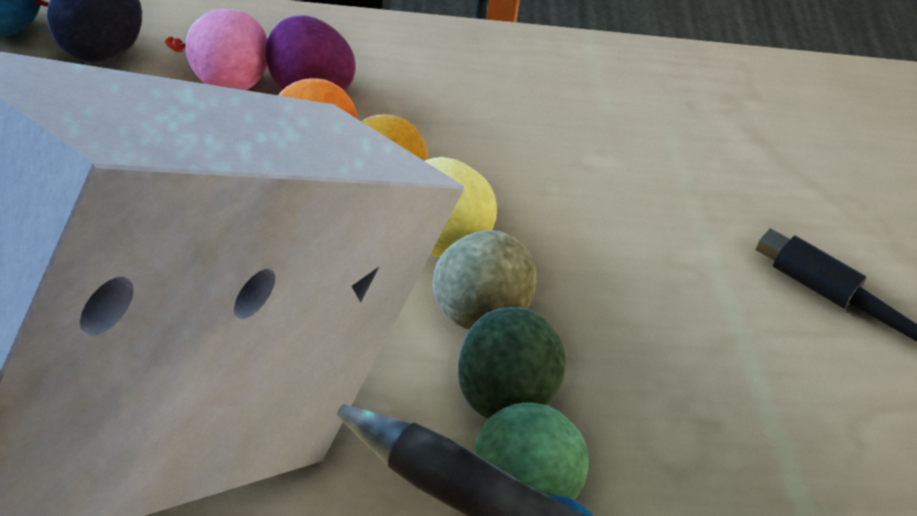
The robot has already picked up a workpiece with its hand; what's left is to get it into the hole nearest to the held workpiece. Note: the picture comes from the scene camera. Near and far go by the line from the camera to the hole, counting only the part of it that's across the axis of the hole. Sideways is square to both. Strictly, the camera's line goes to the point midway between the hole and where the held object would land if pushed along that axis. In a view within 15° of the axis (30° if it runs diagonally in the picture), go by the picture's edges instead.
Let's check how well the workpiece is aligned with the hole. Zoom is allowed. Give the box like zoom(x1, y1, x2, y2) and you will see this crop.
zoom(0, 26, 490, 516)
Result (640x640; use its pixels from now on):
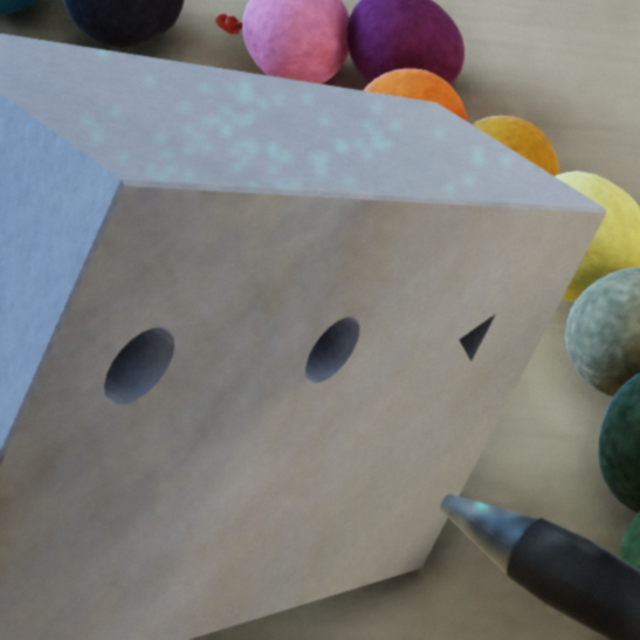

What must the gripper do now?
Swing the workpiece's rear end 6° toward the bottom of the picture and 3° to the near side, pivoting on its leading end. Shift the workpiece 7.9 mm toward the top of the picture and 5.4 mm to the far side. Then guide it straight in.

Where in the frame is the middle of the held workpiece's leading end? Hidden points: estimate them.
(444, 501)

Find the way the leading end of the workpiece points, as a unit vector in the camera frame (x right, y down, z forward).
[-0.85, -0.44, 0.29]

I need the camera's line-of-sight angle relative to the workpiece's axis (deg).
72°

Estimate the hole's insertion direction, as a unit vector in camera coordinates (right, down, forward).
[-0.78, -0.51, 0.36]

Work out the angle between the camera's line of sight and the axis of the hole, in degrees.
63°

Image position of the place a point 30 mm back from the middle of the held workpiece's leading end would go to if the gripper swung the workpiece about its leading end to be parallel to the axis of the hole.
(617, 628)

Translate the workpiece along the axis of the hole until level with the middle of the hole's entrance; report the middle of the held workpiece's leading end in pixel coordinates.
(285, 384)
